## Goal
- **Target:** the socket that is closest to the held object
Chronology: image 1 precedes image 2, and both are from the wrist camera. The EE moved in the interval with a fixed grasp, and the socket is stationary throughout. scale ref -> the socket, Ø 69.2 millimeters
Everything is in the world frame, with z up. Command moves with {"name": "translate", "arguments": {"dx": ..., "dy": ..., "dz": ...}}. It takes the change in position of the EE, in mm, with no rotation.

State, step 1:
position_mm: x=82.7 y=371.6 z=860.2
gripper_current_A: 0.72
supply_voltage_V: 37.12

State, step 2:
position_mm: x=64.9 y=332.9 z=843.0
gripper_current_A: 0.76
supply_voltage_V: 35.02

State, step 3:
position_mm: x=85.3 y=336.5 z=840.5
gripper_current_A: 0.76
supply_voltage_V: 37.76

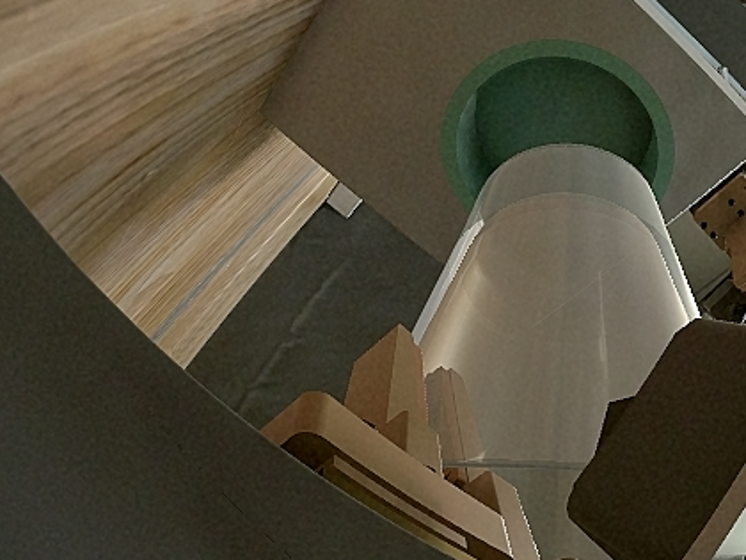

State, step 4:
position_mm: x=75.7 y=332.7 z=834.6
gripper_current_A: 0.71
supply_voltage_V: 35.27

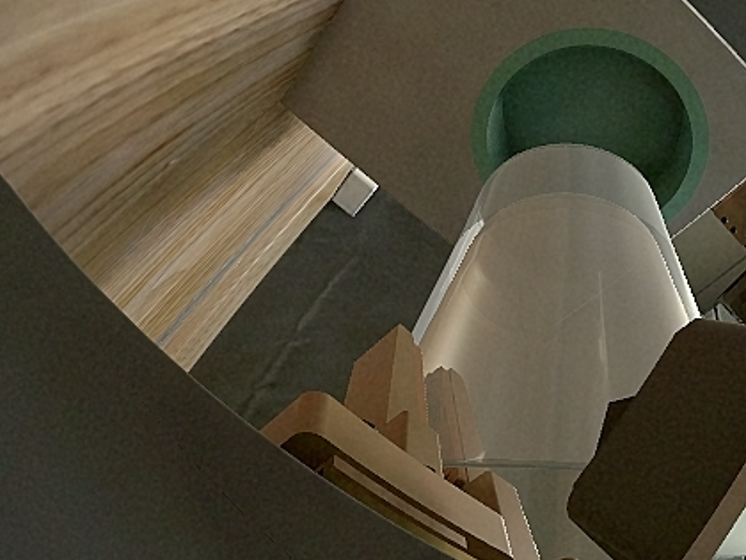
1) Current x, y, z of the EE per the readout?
x=75.7 y=332.7 z=834.6
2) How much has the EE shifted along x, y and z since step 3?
x=-9.6 y=-3.8 z=-5.9
